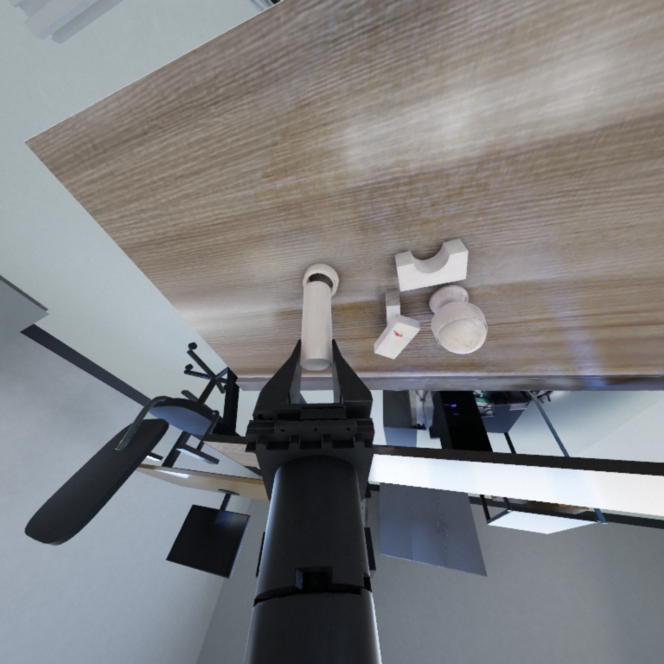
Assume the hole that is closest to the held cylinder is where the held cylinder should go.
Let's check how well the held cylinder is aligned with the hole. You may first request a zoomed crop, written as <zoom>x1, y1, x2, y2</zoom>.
<zoom>250, 240, 400, 390</zoom>
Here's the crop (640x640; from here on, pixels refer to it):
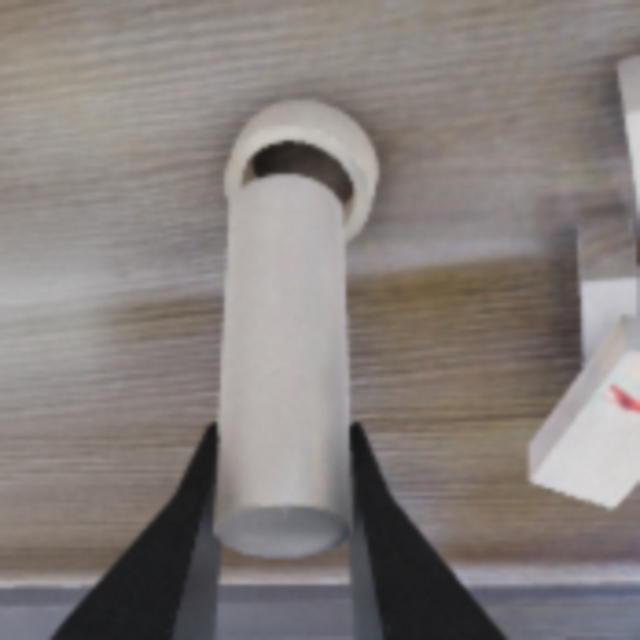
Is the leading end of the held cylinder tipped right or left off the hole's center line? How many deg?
14° left
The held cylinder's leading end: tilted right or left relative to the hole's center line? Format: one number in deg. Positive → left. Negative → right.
14
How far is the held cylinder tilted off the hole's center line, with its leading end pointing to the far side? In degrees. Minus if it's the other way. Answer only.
-10
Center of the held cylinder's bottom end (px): (286, 215)
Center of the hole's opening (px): (297, 193)
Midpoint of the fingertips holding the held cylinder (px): (290, 443)
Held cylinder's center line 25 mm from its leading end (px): (286, 289)
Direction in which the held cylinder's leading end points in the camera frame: [-0.03, -0.85, 0.52]
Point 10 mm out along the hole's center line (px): (290, 214)
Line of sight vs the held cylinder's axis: 48°
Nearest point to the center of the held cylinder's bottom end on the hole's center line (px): (287, 221)
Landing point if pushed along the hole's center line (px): (295, 188)
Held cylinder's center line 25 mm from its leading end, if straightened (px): (266, 271)
